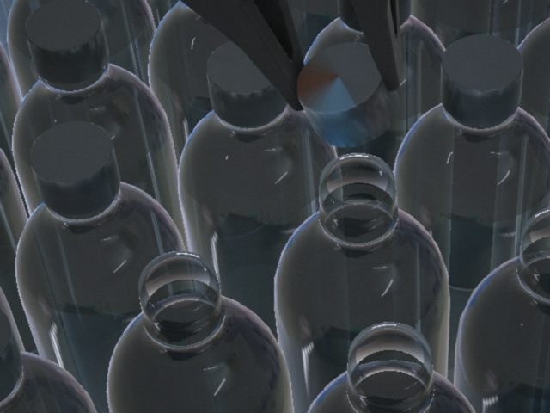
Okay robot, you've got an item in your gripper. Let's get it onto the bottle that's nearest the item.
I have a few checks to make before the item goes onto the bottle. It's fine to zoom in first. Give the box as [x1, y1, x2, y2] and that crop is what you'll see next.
[280, 40, 480, 240]
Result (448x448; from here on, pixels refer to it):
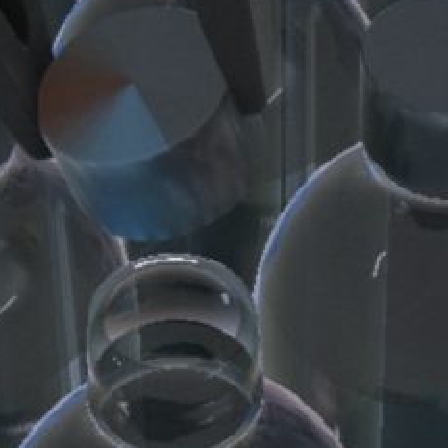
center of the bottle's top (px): (171, 315)
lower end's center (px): (169, 160)
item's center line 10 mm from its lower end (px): (147, 114)
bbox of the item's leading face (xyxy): [73, 82, 266, 241]
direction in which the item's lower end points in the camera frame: [0.33, 0.57, 0.75]
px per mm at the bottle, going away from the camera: 5.2
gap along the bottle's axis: 29.9 mm
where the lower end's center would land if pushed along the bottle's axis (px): (174, 302)
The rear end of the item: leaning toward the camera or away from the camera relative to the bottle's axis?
toward
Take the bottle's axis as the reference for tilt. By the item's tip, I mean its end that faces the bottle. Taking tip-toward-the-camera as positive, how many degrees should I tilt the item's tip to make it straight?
3 degrees
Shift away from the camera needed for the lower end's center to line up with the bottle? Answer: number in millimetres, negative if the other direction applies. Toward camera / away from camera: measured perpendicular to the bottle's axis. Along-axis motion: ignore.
-2.4
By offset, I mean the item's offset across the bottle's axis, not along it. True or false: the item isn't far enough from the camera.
False
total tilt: 16°
